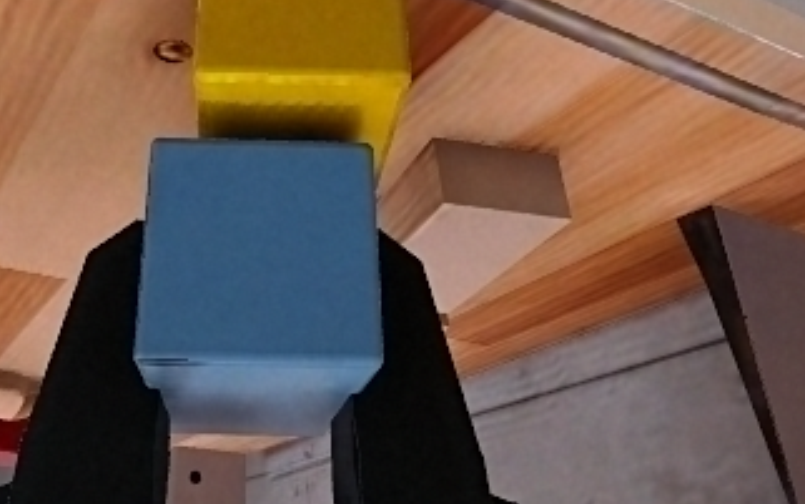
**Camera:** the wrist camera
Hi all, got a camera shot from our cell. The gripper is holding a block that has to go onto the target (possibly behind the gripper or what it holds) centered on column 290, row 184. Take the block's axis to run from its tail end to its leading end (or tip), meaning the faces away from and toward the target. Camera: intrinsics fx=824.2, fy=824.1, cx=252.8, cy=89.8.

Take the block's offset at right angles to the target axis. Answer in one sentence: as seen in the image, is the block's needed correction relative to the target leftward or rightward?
Its needed correction is rightward.
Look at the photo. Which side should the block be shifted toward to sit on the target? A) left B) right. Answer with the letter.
B
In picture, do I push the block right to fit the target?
Yes
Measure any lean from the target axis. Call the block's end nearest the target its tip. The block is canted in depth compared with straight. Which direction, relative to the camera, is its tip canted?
Toward the camera
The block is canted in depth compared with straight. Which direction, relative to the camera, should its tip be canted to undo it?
Away from the camera
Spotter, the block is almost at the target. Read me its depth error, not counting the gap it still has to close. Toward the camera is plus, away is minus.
-5.1 mm
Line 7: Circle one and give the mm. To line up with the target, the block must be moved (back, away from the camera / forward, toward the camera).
Forward, toward the camera, 5.1 mm
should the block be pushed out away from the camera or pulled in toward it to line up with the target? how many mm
pulled in toward the camera, 5.1 mm
